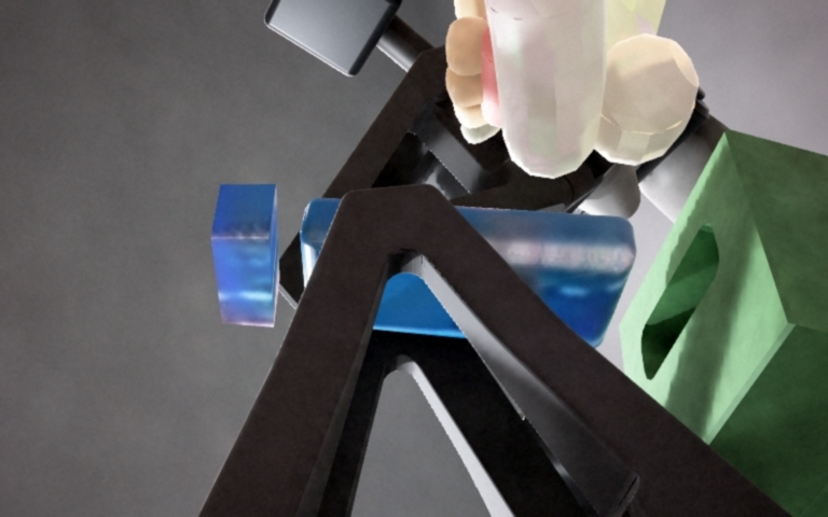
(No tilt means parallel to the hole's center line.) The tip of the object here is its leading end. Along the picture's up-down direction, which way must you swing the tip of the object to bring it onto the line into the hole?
Downward
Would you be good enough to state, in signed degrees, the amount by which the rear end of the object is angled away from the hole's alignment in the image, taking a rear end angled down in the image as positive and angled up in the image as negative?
+10°
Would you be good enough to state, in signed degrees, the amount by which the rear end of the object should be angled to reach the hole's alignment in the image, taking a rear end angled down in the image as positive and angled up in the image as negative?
-10°
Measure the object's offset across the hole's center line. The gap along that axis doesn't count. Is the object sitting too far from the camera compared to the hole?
Yes
